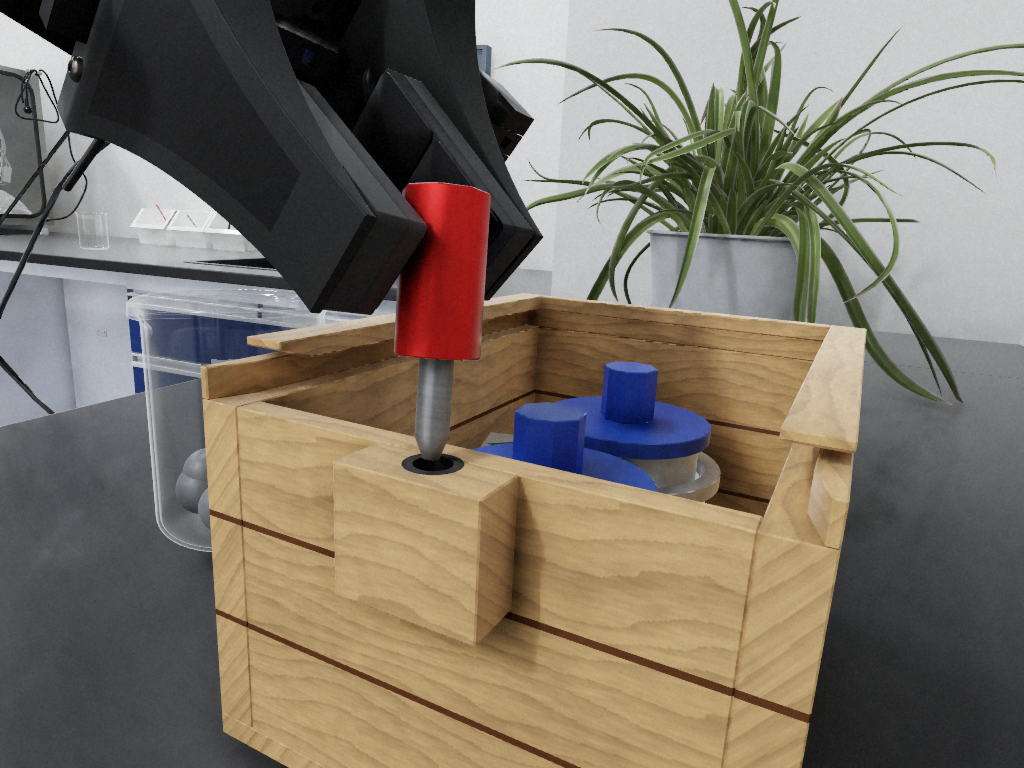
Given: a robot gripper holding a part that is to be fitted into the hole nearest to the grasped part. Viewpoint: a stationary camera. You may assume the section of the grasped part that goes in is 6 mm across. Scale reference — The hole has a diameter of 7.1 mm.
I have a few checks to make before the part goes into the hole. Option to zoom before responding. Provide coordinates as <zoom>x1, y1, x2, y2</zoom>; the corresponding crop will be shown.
<zoom>300, 230, 560, 490</zoom>
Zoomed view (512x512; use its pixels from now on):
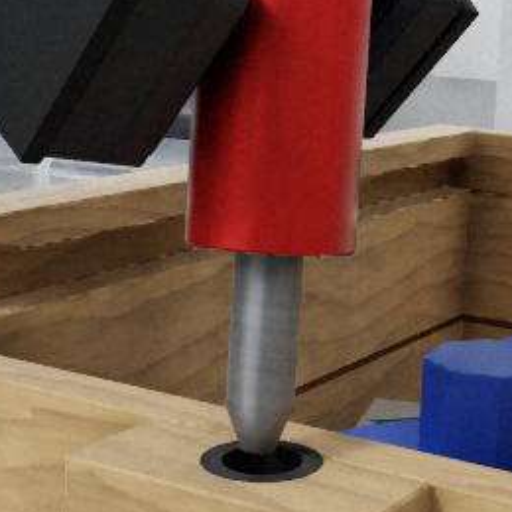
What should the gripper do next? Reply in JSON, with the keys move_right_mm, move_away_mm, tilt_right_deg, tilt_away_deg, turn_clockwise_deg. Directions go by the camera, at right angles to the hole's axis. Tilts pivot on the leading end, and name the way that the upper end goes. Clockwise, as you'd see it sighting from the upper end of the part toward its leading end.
{"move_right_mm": 0.5, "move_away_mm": 0.4, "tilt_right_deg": -2, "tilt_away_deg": -8, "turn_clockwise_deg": 0}
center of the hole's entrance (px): (262, 460)
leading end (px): (257, 451)
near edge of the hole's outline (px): (261, 475)
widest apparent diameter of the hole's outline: 82 px
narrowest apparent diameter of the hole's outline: 29 px
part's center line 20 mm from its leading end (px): (270, 226)
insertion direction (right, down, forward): [-0.05, 0.97, 0.24]
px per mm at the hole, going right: 11.3
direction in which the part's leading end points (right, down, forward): [-0.07, 0.99, 0.09]
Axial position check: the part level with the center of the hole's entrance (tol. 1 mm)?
yes
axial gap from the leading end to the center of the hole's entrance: 0.9 mm
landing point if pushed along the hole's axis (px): (256, 461)
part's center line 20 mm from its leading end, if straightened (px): (261, 230)
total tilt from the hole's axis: 8°
